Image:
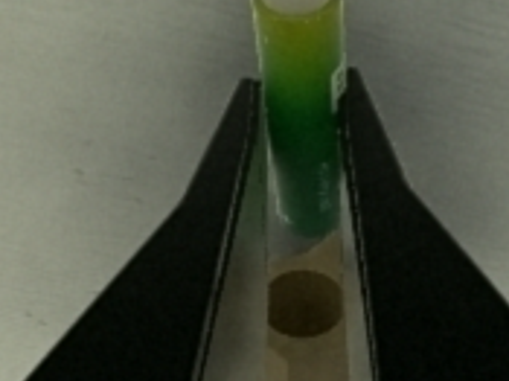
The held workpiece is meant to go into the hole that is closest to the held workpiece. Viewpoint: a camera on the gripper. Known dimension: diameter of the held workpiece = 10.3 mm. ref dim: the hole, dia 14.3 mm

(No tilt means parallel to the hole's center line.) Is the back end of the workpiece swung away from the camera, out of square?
No

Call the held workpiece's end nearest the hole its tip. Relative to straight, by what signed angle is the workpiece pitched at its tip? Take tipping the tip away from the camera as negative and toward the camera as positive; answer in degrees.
-9.2°

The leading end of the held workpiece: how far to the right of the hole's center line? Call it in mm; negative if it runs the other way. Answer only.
1.4

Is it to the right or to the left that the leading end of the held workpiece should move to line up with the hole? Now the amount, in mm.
Left, 1.4 mm

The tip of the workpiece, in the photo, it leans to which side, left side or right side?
right

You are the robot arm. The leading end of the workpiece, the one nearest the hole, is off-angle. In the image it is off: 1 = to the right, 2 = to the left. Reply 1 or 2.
1

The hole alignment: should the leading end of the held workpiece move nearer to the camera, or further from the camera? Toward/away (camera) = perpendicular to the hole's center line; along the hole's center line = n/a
Nearer
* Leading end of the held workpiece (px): [312, 215]
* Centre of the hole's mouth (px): [302, 302]
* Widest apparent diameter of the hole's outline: 86 px
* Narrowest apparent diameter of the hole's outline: 68 px
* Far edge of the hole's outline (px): [303, 269]
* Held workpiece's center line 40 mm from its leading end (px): [298, 19]
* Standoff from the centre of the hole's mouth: 19.2 mm
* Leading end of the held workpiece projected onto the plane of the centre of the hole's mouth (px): [311, 295]
